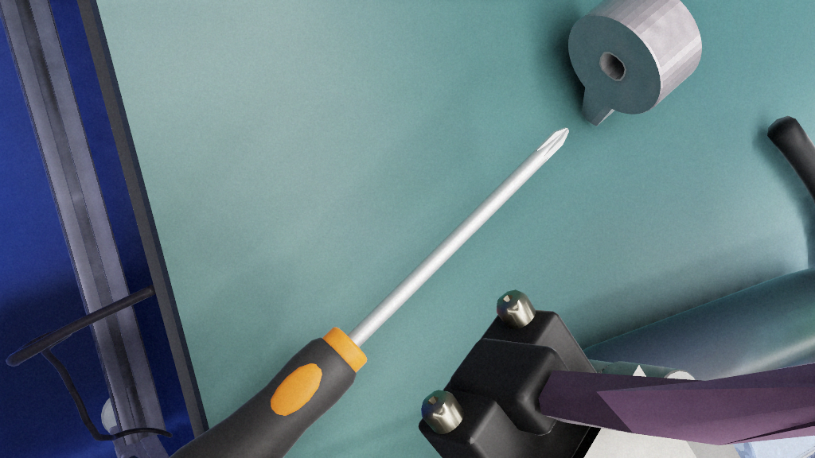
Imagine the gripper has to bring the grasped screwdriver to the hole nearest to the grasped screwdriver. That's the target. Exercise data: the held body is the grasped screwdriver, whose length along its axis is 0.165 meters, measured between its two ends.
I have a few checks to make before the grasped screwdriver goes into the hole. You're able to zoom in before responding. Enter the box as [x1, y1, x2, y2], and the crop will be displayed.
[460, 0, 720, 260]
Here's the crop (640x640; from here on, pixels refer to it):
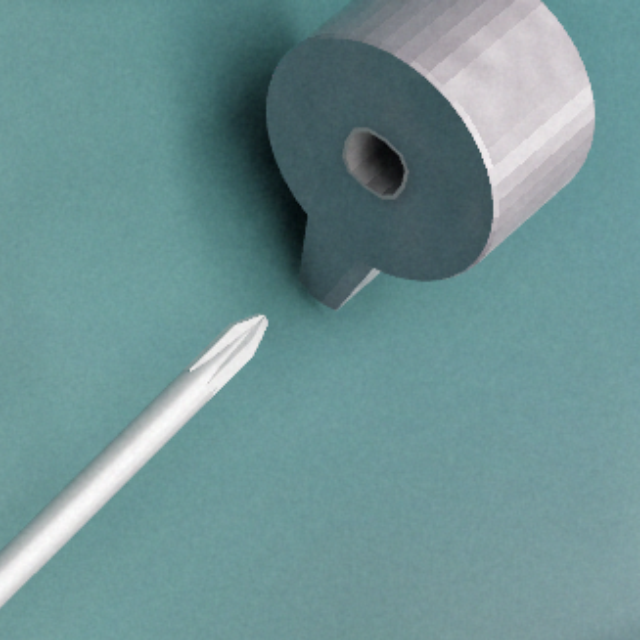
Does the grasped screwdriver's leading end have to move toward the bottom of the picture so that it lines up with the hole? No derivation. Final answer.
no
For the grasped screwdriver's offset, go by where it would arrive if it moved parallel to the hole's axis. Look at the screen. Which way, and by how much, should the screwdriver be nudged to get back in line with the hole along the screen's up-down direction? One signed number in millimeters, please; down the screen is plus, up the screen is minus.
-5.1 mm
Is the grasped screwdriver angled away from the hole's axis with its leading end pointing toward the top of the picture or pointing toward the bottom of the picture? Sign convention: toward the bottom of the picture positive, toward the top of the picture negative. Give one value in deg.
-4
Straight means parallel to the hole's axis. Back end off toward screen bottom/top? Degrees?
Toward screen bottom, 4°
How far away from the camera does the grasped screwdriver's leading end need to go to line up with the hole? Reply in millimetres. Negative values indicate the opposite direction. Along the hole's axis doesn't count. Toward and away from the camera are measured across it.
8.2
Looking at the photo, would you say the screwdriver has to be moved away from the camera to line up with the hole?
Yes
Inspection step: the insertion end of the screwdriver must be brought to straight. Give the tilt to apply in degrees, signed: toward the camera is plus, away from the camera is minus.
-6°
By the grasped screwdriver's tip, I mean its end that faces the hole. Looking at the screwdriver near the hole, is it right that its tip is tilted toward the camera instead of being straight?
Yes
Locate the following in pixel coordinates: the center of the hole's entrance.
[374, 163]
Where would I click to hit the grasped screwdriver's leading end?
[262, 318]
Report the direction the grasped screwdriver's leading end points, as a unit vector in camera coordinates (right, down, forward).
[0.70, -0.68, 0.23]
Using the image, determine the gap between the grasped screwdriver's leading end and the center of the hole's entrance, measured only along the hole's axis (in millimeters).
30.4 mm
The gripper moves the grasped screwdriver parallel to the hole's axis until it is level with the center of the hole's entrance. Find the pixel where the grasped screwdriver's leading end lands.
[440, 167]
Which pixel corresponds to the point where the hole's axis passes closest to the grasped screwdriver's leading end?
[201, 309]
